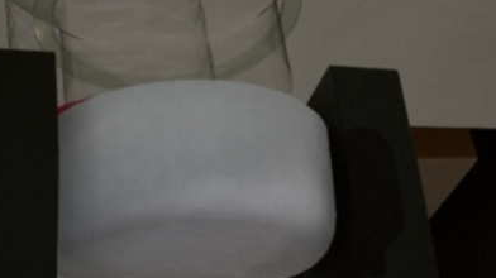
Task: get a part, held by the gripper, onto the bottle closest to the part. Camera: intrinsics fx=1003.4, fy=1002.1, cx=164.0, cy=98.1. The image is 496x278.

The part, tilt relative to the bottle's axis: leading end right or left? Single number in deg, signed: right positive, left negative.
3.3
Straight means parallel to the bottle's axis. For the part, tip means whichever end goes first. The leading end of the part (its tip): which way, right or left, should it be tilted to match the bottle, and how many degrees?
Left, 3.3°
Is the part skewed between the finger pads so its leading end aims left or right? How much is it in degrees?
left, 0.7°
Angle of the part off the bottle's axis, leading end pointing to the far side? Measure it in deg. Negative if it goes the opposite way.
-5.5
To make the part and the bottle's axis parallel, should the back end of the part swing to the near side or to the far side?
near side
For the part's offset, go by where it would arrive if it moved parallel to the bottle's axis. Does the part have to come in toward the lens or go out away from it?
in
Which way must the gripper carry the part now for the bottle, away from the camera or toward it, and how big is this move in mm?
Toward the camera, 2 mm.
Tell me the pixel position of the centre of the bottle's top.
[179, 101]
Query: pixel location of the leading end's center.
[180, 146]
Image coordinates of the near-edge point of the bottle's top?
[170, 33]
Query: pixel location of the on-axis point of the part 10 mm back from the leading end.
[187, 243]
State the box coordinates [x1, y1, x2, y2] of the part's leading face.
[34, 76, 326, 199]
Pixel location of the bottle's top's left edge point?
[64, 116]
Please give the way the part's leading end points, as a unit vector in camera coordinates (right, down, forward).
[-0.05, -0.89, 0.46]
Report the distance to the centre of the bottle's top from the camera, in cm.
9.8 cm
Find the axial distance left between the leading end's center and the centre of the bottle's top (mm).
4 mm
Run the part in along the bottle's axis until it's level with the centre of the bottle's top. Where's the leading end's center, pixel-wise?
[176, 113]
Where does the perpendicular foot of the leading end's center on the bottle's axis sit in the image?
[183, 134]
